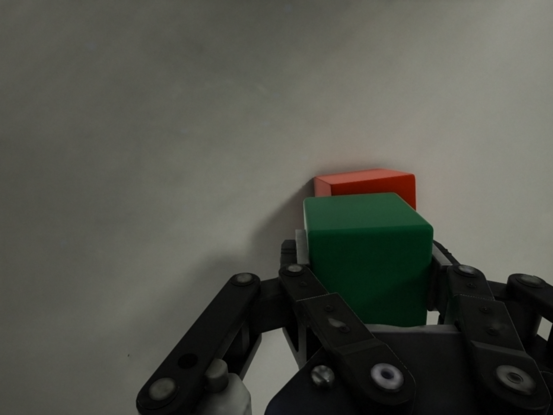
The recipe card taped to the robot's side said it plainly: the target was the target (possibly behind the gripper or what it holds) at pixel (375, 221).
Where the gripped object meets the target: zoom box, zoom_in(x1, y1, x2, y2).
zoom_in(220, 90, 500, 370)
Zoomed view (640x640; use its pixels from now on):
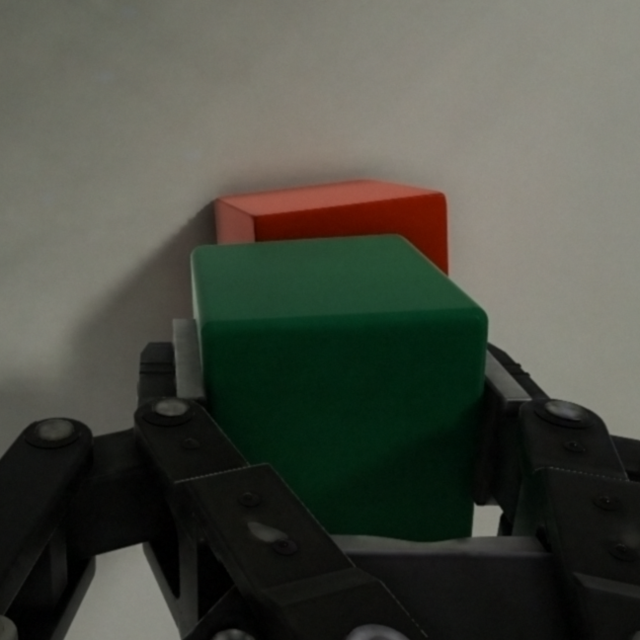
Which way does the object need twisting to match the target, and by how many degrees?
Counterclockwise, 1.8°
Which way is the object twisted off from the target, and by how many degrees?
Clockwise, 1.8°
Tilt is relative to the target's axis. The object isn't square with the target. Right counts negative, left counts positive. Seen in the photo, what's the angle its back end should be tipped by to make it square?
-7.4°
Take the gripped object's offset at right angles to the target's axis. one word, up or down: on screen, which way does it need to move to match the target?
up
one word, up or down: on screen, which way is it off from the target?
down
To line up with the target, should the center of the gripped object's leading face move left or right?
right
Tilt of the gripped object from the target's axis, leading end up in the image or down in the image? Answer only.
up
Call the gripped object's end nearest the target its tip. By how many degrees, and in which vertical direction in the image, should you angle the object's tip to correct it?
7.1° down
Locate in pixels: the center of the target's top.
[356, 299]
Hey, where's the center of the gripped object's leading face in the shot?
[296, 337]
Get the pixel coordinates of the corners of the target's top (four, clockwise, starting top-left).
[252, 215], [448, 191], [452, 378], [267, 404]
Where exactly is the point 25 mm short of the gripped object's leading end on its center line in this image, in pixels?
[315, 384]
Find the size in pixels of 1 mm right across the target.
3.9
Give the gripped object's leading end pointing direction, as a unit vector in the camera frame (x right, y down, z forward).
[0.05, -0.31, 0.95]
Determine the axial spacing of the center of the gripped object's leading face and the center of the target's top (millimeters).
6.0
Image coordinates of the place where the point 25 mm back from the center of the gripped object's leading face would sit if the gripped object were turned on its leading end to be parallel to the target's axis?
[331, 371]
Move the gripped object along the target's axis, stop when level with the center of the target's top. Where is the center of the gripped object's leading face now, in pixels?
[288, 330]
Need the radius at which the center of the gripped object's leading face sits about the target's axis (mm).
18.6
